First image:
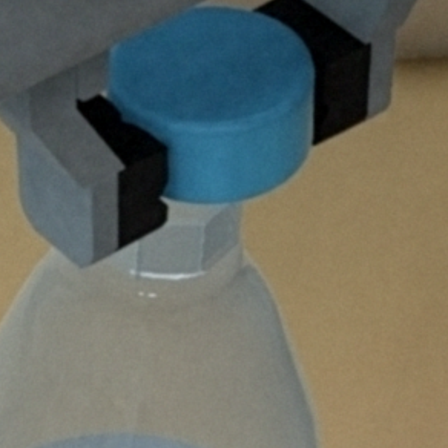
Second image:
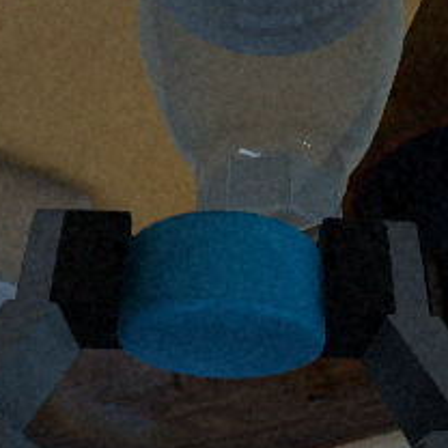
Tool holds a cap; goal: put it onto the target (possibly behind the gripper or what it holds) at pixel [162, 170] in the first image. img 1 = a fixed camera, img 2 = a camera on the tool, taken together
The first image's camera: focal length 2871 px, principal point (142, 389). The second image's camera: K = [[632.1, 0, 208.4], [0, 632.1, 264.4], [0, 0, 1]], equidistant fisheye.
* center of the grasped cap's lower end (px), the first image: (209, 143)
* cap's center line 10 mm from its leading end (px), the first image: (209, 90)
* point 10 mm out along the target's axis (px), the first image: (166, 121)
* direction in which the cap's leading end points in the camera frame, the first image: [0.02, 0.73, 0.68]
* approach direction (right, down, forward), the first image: [-0.06, 0.68, 0.74]
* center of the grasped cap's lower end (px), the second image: (224, 259)
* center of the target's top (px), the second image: (270, 252)
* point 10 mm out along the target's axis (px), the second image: (270, 305)
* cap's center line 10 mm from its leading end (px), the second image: (221, 318)
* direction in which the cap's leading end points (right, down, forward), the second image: [0.05, -0.89, 0.46]
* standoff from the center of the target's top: 3.2 mm
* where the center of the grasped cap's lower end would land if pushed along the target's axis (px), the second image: (225, 243)
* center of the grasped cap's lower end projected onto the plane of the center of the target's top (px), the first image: (208, 159)
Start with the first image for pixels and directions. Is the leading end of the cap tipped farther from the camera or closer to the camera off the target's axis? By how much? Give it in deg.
4° closer
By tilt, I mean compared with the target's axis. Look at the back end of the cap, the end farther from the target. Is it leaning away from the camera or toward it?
Away
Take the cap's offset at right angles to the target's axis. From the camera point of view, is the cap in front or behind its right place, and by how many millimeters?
Behind, 3.5 mm
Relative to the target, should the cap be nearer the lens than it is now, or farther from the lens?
Nearer
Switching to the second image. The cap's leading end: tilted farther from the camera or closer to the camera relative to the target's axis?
closer
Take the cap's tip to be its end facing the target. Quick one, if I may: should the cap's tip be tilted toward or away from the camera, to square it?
Away
